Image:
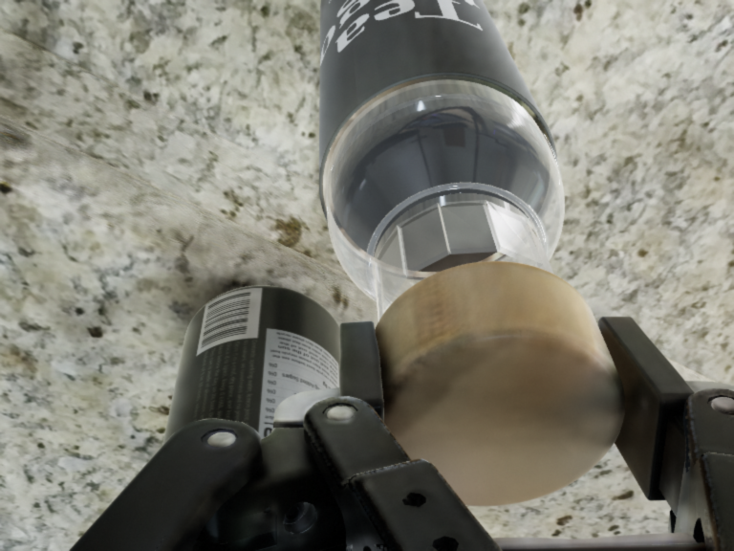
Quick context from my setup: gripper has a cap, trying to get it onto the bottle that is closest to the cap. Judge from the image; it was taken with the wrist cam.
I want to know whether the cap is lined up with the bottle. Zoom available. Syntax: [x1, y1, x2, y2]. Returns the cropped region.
[390, 150, 720, 480]
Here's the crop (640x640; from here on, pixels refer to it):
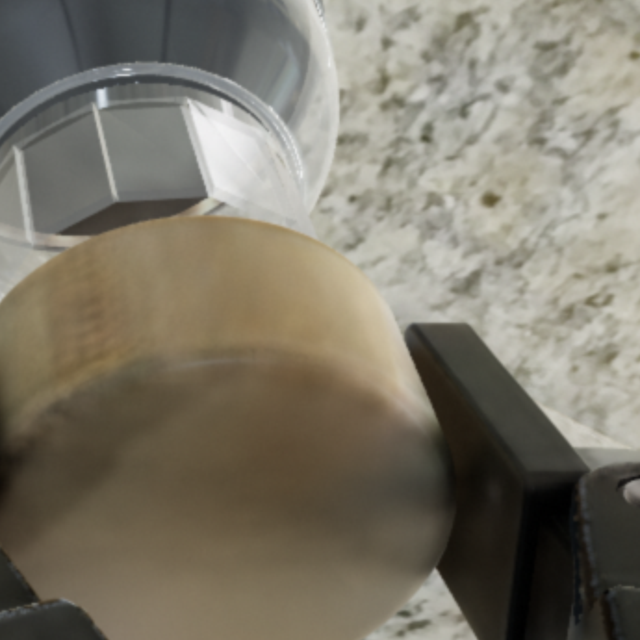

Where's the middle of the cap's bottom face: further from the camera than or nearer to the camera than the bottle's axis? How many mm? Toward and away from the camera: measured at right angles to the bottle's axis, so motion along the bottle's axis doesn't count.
Nearer, 2.1 mm

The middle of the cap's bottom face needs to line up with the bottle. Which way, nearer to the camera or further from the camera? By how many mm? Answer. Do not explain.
Further, 2.1 mm

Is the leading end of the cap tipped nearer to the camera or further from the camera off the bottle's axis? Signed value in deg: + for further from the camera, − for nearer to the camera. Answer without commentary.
1

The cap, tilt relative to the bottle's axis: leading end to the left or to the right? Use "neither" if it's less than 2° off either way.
neither

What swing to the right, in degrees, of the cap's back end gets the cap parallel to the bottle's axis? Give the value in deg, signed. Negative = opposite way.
1

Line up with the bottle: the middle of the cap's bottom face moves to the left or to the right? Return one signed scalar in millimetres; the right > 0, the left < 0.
-1.0

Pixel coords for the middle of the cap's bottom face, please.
[179, 392]

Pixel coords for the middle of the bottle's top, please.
[155, 334]

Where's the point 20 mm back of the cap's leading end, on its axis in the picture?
[208, 522]

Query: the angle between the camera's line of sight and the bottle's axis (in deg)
42°

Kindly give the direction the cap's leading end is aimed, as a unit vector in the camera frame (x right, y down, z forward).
[-0.03, -0.59, 0.81]

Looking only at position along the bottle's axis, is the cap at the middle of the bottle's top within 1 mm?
No

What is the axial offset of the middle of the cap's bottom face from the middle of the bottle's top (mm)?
12.7 mm

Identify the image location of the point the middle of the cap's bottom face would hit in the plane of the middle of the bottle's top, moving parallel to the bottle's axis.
[160, 319]
